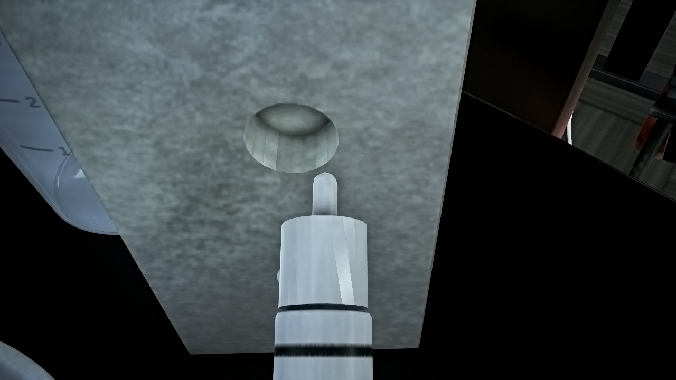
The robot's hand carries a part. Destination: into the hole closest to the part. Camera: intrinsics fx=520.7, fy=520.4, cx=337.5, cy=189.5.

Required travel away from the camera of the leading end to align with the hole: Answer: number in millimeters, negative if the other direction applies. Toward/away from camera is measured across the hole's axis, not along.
9.6

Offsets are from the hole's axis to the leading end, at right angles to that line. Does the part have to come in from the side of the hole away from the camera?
No

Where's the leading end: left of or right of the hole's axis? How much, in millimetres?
right, 5.3 mm

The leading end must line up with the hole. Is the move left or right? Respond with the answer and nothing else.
left

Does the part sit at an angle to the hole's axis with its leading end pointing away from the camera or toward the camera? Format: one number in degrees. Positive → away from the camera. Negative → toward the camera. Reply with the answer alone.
-24

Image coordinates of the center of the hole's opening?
(291, 140)

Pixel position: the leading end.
(325, 173)

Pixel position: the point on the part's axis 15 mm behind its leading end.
(324, 286)

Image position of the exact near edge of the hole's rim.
(291, 102)

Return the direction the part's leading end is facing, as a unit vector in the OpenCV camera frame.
[0.00, -0.95, 0.31]

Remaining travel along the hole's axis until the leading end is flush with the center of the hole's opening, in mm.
16.5 mm

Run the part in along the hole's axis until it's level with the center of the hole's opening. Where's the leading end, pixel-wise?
(325, 96)

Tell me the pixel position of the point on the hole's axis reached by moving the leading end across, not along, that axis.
(285, 216)
